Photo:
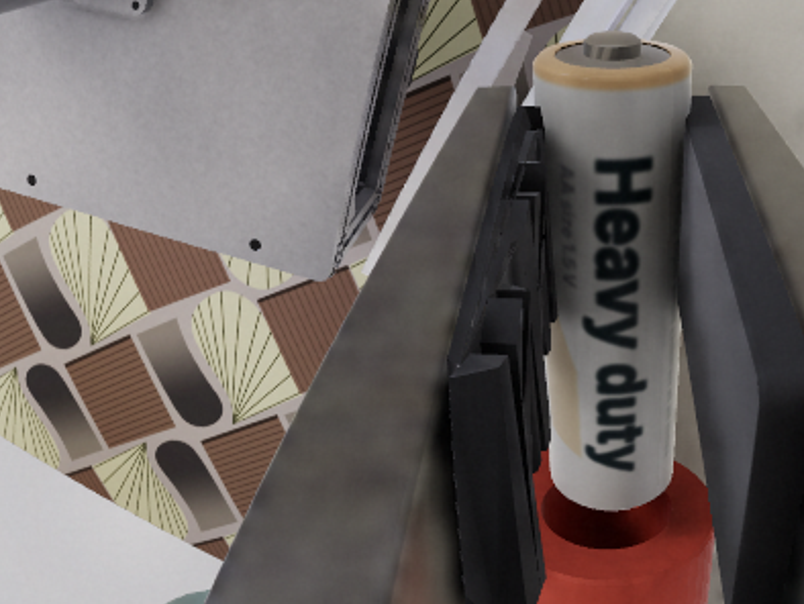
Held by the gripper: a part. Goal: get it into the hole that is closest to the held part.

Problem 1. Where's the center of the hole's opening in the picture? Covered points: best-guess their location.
[606, 506]
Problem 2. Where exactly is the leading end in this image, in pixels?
[611, 473]
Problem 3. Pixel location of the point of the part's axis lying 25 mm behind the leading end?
[611, 286]
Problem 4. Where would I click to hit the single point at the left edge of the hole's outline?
[541, 505]
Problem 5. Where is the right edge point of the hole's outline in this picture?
[672, 506]
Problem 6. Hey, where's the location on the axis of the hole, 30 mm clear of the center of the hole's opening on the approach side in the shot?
[608, 276]
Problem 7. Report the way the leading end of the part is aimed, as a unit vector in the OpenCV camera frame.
[0.00, 0.86, 0.51]
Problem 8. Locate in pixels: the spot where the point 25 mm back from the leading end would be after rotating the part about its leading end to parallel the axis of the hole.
[613, 276]
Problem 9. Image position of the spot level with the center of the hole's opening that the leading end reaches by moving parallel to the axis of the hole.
[611, 507]
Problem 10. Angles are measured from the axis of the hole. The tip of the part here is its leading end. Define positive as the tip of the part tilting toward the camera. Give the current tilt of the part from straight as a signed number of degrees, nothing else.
-5
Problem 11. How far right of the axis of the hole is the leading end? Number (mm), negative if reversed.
0.5
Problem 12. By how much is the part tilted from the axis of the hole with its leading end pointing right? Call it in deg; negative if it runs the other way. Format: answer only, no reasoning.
0
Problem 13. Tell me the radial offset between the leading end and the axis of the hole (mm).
0.6
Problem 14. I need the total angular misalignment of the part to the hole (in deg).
5
